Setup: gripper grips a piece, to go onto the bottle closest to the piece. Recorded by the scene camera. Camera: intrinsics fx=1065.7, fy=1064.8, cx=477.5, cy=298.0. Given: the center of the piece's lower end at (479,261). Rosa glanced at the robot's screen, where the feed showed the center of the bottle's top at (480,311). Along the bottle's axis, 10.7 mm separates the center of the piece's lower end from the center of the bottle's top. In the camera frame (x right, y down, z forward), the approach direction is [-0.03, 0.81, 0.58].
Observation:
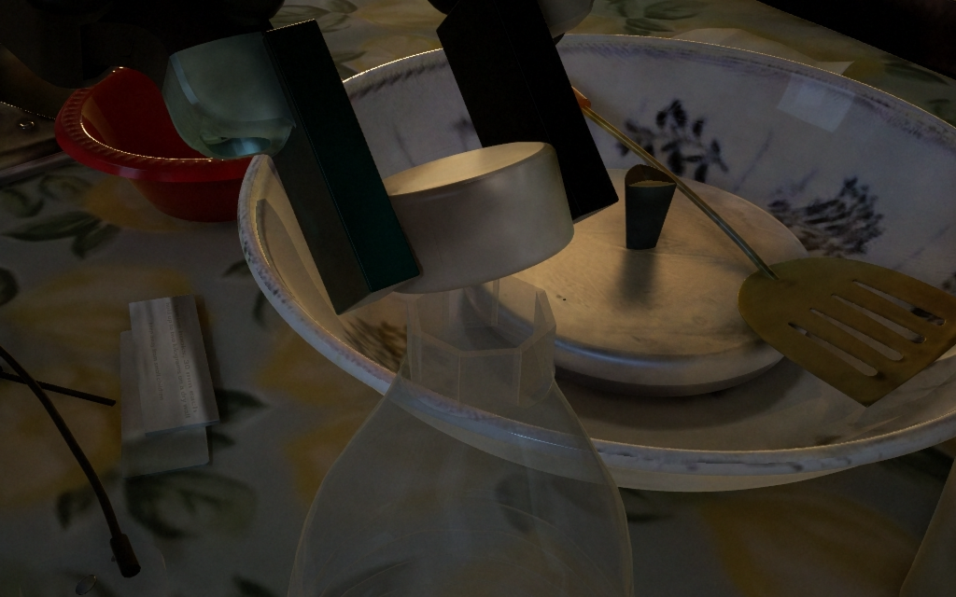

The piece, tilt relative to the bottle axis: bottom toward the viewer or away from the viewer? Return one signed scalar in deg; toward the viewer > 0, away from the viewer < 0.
19
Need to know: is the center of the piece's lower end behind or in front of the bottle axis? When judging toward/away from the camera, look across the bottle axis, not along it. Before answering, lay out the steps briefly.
Bottom at (479,261), bottle at (480,311)
Gap along the axis ≈ 10.7 mm
Pushed straight on, it lands at (477,321)
Its miss has a component of 10.5 px toward the viewer
Scale that way ≈ 3.97 px/mm
Offset = 10.5 / 3.97 = 2.6 mm
=> In front
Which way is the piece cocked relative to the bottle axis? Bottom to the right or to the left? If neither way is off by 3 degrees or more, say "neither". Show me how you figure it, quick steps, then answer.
Bottom at (479,261)
10 mm back along its center line: (460,194)
If it were straight, that would be at (481,200)
The difference has a component of 21.2 px to the left
At about 7.21 px/mm, that's 21.2 / 7.21 = 2.9 mm
Its upper end leans asin(2.9 / 10) = 17° that way, so its bottom points to the right
=> Right
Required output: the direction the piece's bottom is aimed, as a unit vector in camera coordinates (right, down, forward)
[0.26, 0.93, 0.26]
